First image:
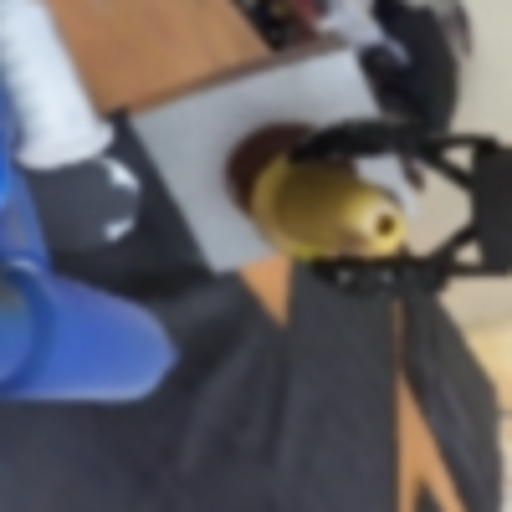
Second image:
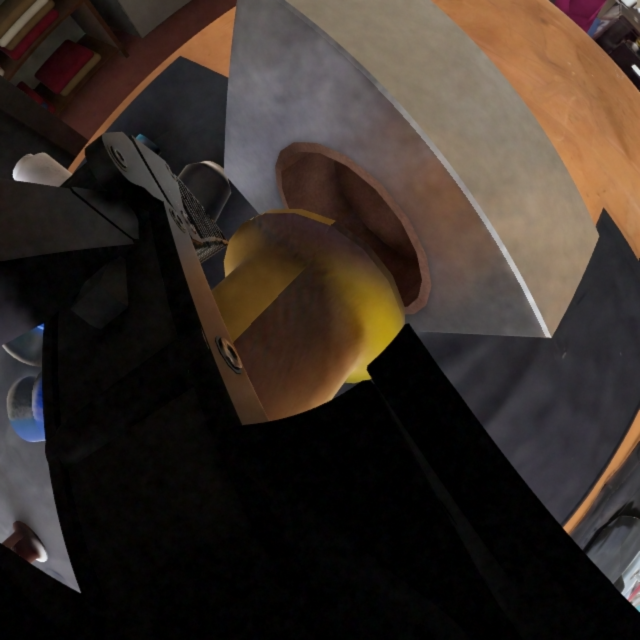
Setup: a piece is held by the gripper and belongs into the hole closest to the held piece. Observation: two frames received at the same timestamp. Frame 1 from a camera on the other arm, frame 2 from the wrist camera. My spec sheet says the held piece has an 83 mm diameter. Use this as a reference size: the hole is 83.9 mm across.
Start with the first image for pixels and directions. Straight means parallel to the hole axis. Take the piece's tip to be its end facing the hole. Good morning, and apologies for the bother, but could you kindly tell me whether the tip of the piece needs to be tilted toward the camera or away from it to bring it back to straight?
Toward

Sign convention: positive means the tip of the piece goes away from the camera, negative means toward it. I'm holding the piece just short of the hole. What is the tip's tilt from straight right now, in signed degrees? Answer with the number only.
2

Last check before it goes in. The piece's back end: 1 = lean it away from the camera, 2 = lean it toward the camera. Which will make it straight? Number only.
1

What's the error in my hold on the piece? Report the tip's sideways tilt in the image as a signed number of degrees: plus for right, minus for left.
-29°

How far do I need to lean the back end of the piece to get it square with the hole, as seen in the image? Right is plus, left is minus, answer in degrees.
-29°

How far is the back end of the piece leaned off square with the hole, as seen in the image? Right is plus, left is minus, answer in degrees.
29°

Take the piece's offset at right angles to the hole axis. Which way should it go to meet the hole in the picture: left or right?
Left

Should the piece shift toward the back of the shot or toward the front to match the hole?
Toward the front

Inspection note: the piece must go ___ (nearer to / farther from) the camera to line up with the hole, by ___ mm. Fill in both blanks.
Nearer to, 11.6 mm
